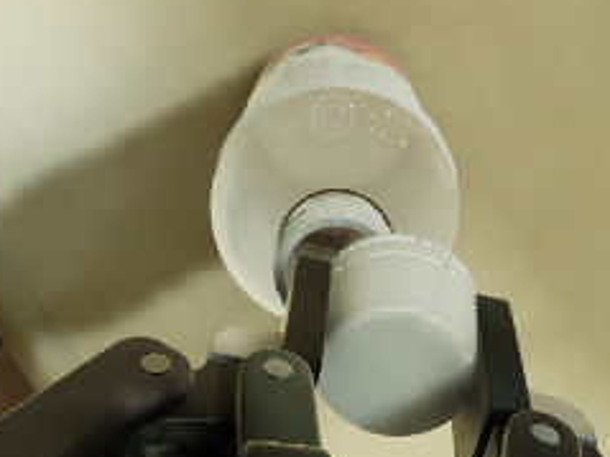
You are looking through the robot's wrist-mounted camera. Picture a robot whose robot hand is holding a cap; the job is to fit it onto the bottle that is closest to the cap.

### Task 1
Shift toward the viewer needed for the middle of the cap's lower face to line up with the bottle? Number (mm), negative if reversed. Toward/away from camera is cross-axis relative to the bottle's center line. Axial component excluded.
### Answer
5

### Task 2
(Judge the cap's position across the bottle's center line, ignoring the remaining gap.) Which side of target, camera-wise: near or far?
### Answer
Far.

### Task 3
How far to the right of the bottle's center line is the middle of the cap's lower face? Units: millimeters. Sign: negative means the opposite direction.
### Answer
12

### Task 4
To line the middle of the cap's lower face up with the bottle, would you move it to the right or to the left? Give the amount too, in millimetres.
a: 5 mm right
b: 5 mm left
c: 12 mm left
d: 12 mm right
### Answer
c

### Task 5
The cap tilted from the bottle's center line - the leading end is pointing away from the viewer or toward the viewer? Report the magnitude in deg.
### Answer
toward, 15°

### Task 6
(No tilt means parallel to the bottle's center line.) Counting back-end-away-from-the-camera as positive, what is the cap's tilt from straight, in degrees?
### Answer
15 degrees

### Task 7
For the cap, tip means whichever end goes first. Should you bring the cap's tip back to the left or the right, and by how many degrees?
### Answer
The left, 6°

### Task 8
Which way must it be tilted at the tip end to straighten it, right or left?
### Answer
left

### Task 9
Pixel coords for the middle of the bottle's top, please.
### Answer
(336, 276)

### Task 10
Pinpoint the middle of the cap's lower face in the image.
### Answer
(396, 300)

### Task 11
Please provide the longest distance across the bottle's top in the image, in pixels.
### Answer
120 px

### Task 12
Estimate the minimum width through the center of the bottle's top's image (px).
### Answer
115 px

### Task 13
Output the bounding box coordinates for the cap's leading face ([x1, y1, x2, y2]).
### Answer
[317, 232, 476, 364]

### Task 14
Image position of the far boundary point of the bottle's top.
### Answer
(342, 334)

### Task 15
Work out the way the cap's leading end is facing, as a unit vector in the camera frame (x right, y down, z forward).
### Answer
[0.08, -0.40, 0.91]

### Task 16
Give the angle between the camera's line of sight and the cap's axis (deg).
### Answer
36°

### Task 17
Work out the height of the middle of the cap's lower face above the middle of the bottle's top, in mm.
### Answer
5 mm

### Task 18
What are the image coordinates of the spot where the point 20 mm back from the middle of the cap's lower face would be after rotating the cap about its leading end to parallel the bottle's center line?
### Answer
(403, 339)

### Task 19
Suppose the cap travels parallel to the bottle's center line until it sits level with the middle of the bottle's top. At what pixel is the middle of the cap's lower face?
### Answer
(394, 292)

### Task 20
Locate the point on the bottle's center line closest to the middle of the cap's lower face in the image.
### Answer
(336, 284)
